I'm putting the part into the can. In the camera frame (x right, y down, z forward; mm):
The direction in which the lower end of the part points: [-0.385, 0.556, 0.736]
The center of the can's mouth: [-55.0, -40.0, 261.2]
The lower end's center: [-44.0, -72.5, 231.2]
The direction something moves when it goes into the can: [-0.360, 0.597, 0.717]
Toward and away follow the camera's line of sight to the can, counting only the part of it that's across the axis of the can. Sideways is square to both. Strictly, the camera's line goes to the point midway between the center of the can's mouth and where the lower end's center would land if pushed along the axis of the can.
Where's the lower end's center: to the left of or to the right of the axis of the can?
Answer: left
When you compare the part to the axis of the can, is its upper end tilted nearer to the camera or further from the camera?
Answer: nearer
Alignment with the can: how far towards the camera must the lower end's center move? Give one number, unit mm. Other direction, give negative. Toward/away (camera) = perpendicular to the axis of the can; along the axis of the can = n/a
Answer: 5.6
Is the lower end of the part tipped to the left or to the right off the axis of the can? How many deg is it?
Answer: left, 2°
